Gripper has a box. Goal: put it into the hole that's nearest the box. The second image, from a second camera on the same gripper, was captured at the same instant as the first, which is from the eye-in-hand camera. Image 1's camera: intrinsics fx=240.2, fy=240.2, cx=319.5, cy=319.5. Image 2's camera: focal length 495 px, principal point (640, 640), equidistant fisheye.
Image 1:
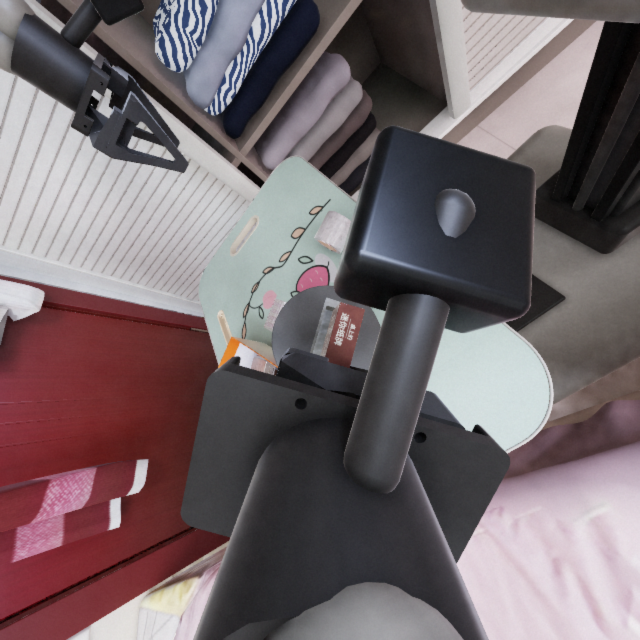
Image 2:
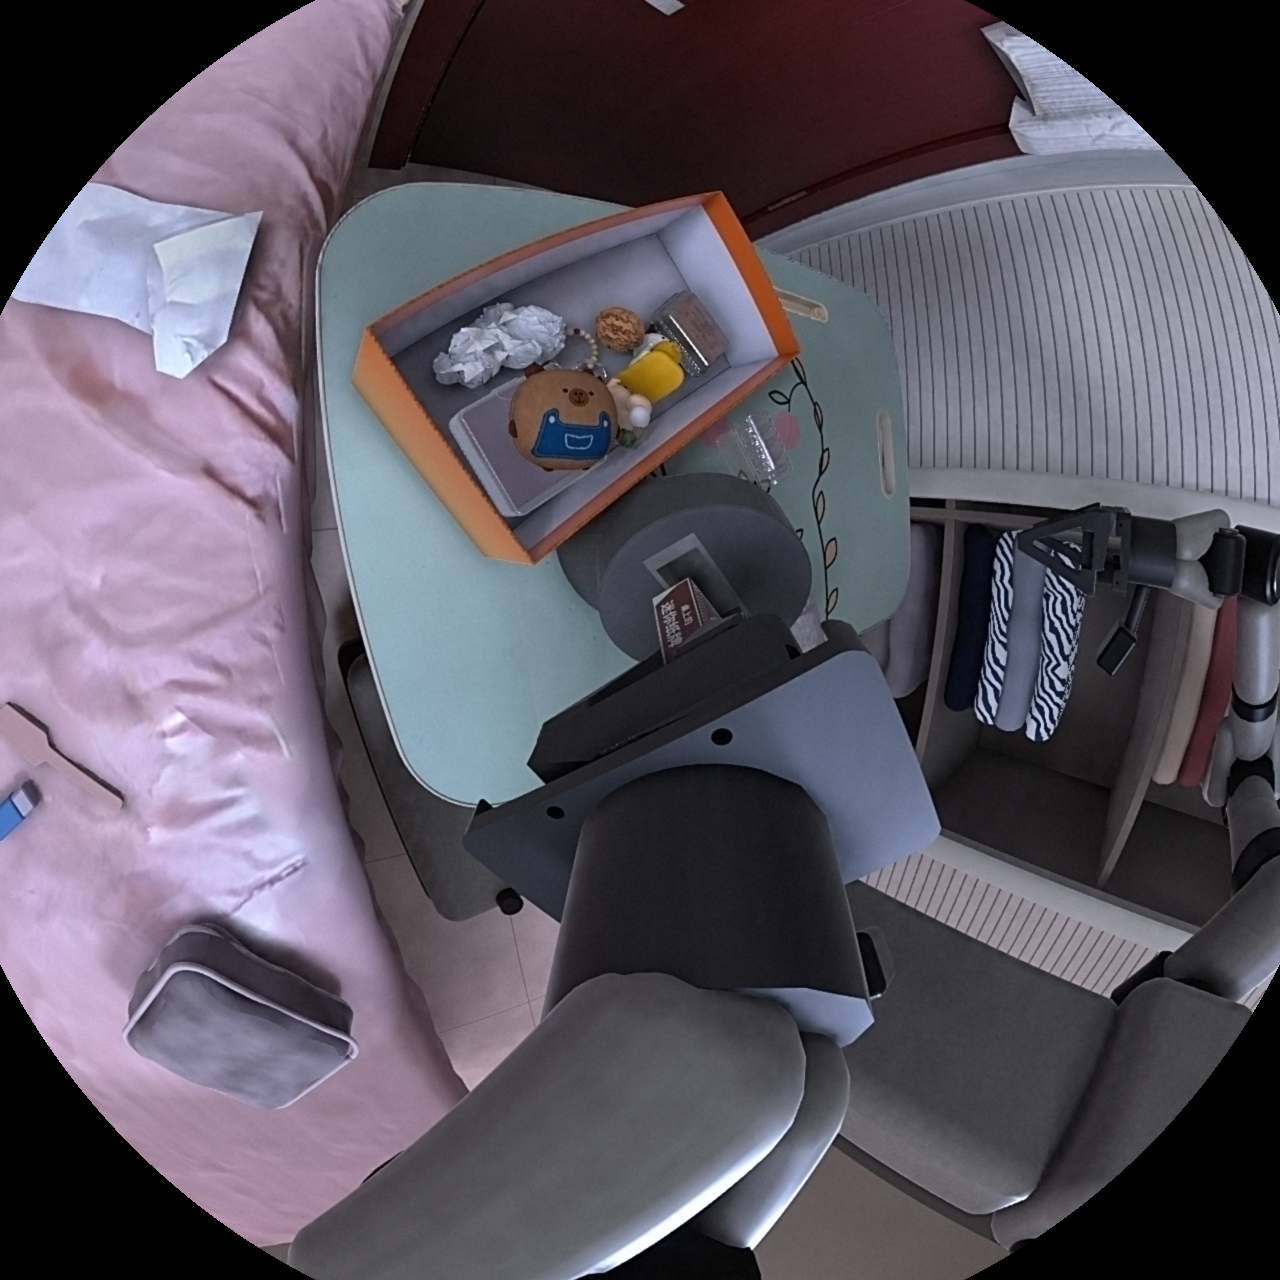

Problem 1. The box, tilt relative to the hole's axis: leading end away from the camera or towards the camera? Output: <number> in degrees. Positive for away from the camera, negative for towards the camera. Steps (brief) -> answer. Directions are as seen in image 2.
If it were straight, the box would be seen about 46° from end-on
It's seen about 44° from end-on
Its tail end leans 46 - 44 = 2° towards the camera, so its leading end points away from the camera
Answer: +2

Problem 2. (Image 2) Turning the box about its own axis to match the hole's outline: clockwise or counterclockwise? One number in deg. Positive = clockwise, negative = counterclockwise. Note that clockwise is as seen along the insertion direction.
+1

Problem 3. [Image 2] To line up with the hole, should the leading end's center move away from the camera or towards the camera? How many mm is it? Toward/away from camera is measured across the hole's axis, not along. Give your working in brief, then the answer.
Leading end at (705, 629), hole at (708, 600)
Gap along the axis ≈ 22.9 mm
Pushed straight in, it lands at (696, 597)
Its miss has a component of 6.7 px towards the camera
Scale that way ≈ 1.5 px/mm
Offset = 6.7 / 1.5 = 4.5 mm
Answer: Away, 4.5 mm
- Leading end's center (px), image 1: (334, 346)
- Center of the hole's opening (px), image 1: (328, 339)
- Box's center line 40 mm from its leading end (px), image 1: (341, 346)
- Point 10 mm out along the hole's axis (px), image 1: (329, 339)
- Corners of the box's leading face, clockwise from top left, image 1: (333, 309), (353, 315), (335, 383), (314, 377)
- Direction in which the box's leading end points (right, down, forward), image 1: [-0.07, 0.10, 0.99]
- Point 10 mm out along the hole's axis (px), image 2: (712, 614)
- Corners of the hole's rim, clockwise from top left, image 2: (655, 569), (696, 546), (753, 627), (718, 645)
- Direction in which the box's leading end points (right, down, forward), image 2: [-0.10, -0.68, 0.72]
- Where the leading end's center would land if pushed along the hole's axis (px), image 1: (330, 346)

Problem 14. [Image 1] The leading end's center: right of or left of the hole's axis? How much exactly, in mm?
Right, 2.1 mm
